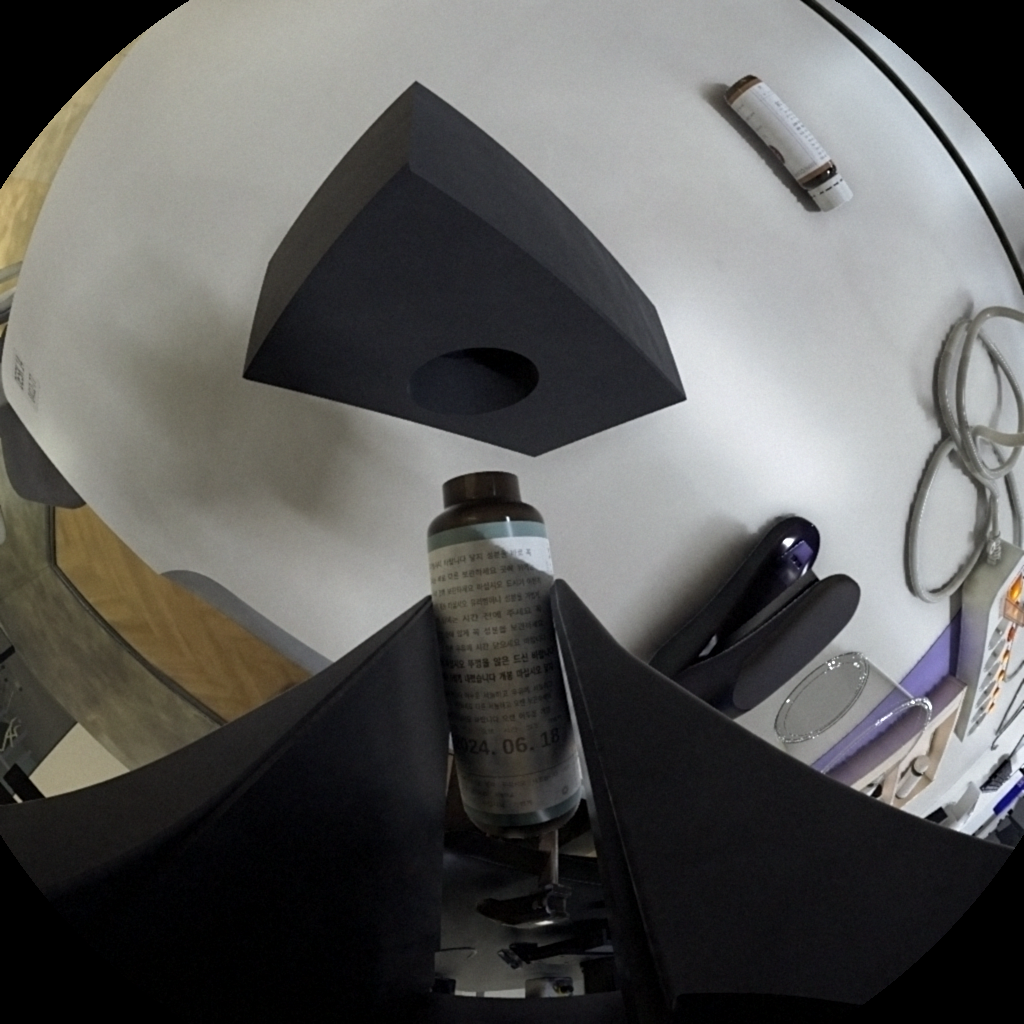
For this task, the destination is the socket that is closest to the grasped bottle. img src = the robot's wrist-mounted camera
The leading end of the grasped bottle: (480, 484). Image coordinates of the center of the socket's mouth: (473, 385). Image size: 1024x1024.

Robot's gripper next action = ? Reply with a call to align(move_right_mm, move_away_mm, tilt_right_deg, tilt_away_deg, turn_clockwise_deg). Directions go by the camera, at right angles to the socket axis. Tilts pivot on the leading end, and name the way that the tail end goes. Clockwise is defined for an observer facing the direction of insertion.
align(1.0, -1.7, 0, 1, 0)
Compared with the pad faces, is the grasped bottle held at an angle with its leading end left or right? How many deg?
0°
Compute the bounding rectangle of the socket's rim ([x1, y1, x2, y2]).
[407, 347, 538, 415]
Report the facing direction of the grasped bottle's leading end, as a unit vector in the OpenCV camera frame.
[-0.13, -0.97, 0.22]
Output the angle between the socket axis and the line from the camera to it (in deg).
60
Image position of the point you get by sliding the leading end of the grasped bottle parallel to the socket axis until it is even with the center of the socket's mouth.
(469, 389)
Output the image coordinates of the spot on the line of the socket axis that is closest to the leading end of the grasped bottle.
(484, 481)
